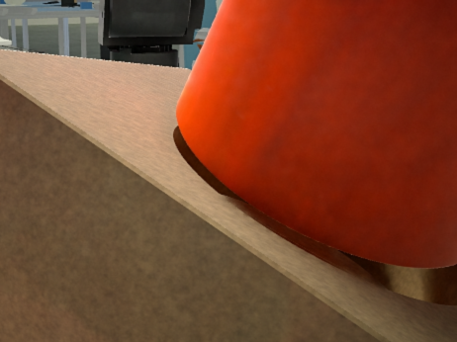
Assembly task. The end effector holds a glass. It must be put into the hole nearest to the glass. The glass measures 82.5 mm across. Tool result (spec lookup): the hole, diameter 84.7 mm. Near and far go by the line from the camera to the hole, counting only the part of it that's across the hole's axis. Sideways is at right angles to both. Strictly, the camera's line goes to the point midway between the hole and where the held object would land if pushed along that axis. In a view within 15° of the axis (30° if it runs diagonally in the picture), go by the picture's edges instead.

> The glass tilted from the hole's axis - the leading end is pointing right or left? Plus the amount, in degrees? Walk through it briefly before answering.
Leading end at (327, 163)
30 mm back along its center line: (385, 57)
If it were straight, that would be at (390, 55)
The difference has a component of 3.1 px left
At about 4.29 px/mm, that's 3.1 / 4.29 = 0.7 mm
Its rear end leans asin(0.7 / 30) = 1° that way, so its leading end points right
So: Right, 1 degree
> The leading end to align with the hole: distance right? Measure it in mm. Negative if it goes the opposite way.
+4.4
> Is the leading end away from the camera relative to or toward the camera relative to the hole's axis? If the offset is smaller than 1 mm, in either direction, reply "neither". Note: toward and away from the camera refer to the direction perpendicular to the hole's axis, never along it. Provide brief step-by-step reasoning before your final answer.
Leading end at (327, 163), hole at (324, 202)
Gap along the axis ≈ 8.2 mm
Pushed straight in, it lands at (311, 190)
Its miss has a component of 3.9 px away from the camera
Scale that way ≈ 0.96 px/mm
Offset = 3.9 / 0.96 = 4.1 mm
So: Away
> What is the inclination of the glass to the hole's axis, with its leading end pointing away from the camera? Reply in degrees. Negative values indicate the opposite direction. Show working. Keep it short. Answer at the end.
If it were straight, the glass would be seen about 78° from end-on
It's seen about 68° from end-on
Its rear end leans 78 - 68 = 10° toward the camera, so its leading end points away from the camera
So: +10
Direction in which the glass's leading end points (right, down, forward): [-0.32, 0.78, 0.55]
